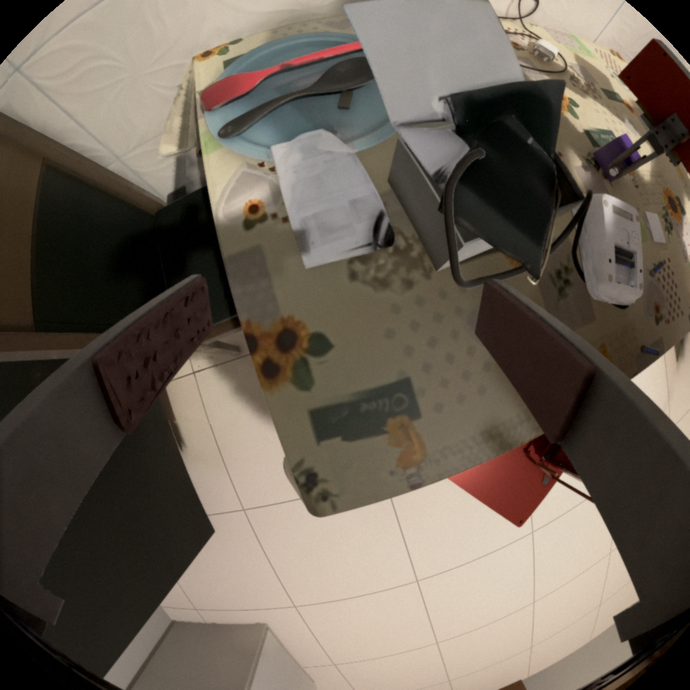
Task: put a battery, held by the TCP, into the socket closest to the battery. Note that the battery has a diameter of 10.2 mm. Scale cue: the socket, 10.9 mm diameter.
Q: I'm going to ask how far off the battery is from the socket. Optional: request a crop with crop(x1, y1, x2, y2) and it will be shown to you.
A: crop(570, 110, 670, 210)
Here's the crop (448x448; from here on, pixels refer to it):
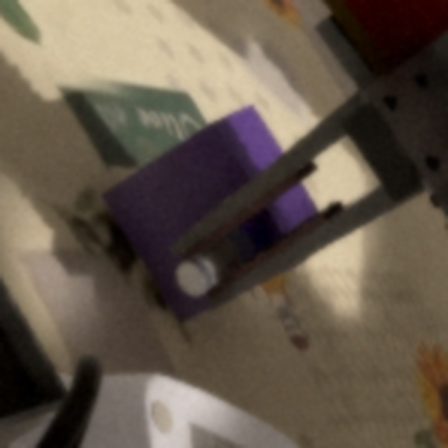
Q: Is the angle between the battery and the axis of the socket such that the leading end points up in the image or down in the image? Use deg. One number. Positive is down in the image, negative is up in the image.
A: -2
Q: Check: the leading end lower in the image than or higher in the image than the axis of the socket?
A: Lower
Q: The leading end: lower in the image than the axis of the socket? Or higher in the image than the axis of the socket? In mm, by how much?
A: Lower, 4.3 mm
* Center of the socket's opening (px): (255, 238)
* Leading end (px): (241, 241)
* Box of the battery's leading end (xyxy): [227, 225, 255, 257]
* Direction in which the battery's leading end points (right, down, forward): [0.82, -0.57, -0.02]
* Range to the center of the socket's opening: 50.1 cm
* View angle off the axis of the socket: 27 deg
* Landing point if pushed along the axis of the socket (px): (244, 239)
